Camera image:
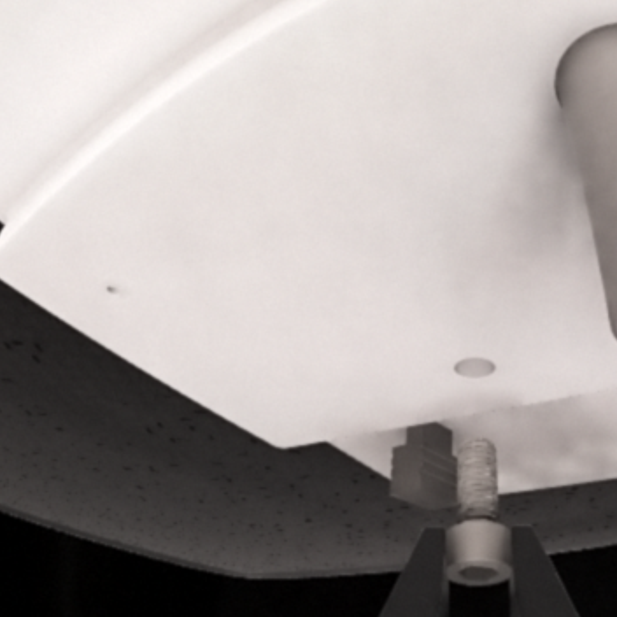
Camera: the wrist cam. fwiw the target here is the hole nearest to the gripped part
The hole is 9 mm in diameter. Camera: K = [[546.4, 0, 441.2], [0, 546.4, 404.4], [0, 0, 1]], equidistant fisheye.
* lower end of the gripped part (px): (476, 448)
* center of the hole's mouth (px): (474, 368)
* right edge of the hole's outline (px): (495, 368)
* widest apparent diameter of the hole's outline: 40 px
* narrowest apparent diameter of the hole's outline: 20 px
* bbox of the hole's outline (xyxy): [454, 358, 495, 378]
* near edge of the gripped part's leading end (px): (476, 436)
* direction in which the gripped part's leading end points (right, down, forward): [0.02, -0.77, 0.64]
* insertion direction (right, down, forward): [0.02, -0.90, 0.44]
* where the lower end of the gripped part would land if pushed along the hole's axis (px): (475, 373)
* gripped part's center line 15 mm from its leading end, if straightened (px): (477, 517)
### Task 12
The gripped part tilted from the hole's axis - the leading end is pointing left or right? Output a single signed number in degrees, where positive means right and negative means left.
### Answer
0
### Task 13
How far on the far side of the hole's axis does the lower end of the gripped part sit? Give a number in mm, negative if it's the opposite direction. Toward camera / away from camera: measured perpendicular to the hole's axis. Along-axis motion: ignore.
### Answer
2.2
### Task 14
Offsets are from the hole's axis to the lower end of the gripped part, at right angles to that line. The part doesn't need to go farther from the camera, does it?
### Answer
No, it doesn't.
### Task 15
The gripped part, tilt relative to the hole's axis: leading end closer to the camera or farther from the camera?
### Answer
farther
